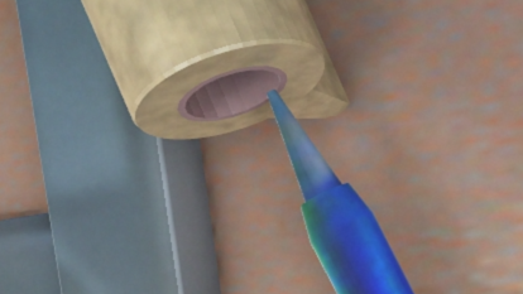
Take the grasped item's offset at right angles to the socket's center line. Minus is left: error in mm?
5.6 mm

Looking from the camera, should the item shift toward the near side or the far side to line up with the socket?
Near side

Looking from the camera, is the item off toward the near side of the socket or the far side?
Far side

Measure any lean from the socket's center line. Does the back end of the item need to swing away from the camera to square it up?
No

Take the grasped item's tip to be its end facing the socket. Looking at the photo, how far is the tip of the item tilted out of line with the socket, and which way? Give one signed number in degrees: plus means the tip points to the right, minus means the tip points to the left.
-4.3°

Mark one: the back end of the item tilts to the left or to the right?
right

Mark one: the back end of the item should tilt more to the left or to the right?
left
